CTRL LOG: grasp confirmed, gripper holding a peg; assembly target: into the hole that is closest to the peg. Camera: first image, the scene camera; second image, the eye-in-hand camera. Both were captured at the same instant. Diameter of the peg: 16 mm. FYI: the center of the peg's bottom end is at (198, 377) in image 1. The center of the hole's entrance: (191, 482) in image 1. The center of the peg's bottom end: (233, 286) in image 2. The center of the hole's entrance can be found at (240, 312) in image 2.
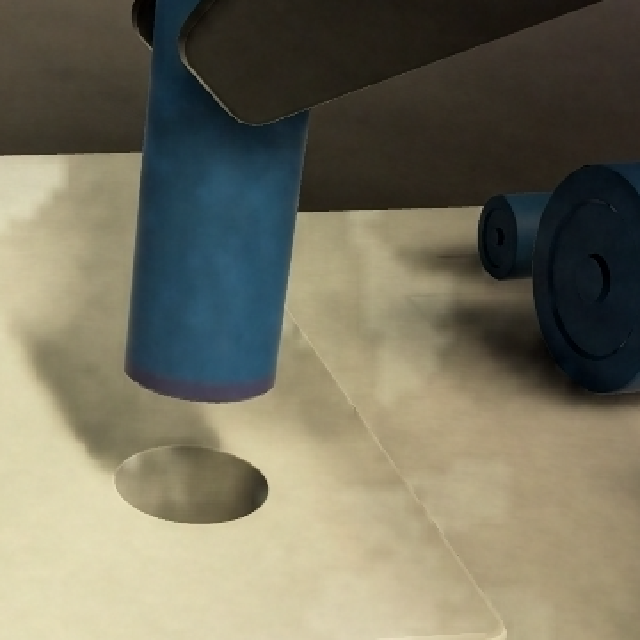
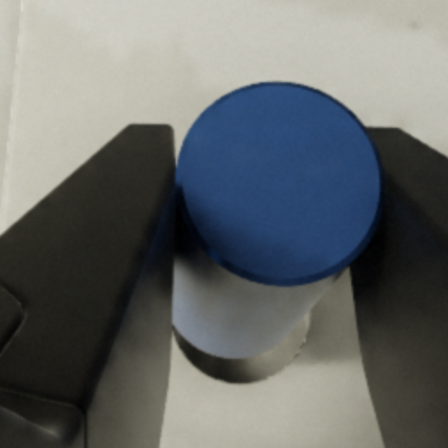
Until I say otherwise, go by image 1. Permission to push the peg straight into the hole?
No. Tilt the peg's rear end 7° closer to the camera, pivoting on its lower end. Then slide it straight in.
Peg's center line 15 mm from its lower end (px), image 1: (213, 240)
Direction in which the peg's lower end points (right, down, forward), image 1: [-0.06, 0.94, 0.35]
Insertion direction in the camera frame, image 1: [-0.01, 0.89, 0.45]
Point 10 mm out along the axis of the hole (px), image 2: (237, 293)
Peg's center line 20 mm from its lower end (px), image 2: (248, 252)
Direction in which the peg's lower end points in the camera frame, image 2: [-0.03, 0.37, 0.93]
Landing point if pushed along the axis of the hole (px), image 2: (236, 311)
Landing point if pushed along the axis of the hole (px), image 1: (190, 484)
